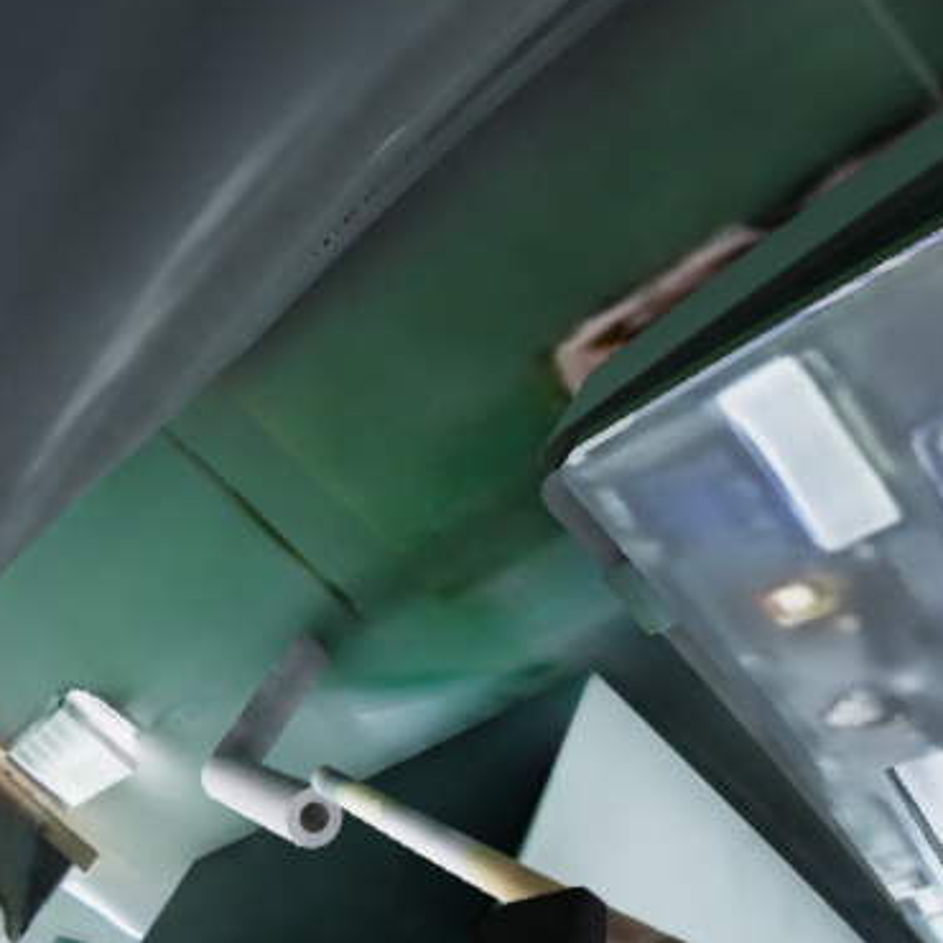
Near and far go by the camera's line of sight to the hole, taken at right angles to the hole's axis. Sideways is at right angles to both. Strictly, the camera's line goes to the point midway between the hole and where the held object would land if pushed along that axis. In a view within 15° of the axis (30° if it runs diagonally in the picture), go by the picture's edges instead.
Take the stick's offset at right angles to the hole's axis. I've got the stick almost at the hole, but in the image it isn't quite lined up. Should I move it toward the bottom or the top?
bottom
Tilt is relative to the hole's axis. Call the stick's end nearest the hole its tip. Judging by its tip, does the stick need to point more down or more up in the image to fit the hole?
down
